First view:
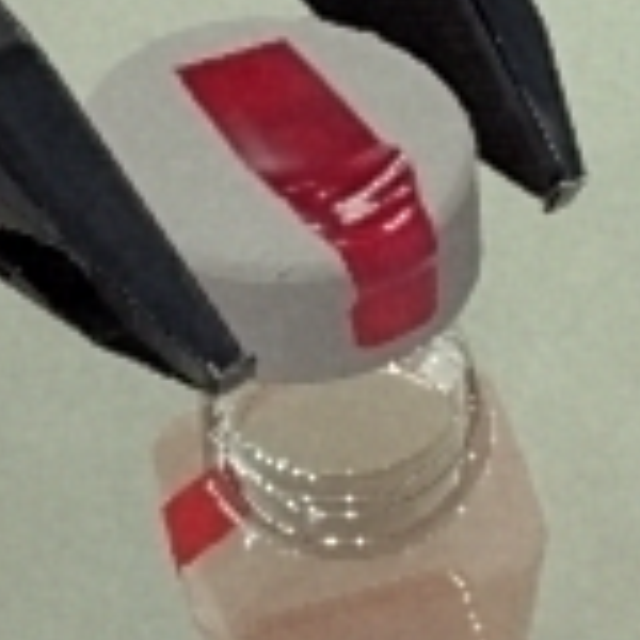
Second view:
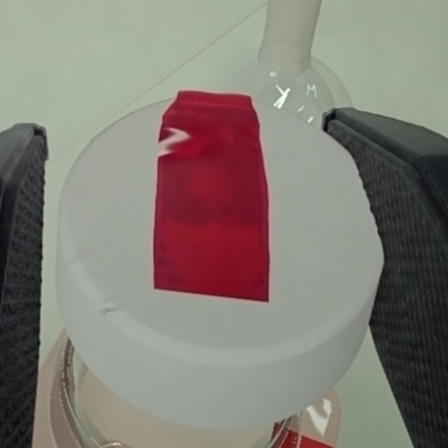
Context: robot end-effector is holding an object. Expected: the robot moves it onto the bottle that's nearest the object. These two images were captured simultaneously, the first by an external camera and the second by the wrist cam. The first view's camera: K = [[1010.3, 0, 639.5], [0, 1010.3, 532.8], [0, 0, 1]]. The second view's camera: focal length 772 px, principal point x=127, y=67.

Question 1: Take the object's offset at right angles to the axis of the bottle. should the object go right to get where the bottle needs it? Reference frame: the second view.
no
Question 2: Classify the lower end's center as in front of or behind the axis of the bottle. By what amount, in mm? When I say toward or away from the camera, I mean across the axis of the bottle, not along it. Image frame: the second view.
In front, 0.2 mm
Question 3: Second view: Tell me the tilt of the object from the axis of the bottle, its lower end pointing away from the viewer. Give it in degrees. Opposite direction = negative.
1
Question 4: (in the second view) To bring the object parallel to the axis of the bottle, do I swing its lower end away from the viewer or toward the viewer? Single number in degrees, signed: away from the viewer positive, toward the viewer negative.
-1
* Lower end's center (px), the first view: x=299, y=241
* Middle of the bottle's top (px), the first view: x=342, y=368
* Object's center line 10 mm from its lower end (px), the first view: x=288, y=168
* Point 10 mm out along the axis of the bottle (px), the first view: x=337, y=317
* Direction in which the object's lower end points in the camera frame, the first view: [-0.17, 0.50, 0.85]
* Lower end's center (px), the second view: x=211, y=271
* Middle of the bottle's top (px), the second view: x=178, y=356
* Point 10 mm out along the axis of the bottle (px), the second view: x=181, y=322
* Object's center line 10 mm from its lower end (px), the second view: x=217, y=227
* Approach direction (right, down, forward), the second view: [0.00, 0.73, 0.68]
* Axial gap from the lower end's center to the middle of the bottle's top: 24.2 mm
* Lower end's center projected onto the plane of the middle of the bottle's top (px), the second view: x=200, y=360
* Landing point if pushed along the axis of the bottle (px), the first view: x=318, y=376
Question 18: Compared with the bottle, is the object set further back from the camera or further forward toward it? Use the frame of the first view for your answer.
Further forward
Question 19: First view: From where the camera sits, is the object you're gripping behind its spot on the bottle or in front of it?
In front
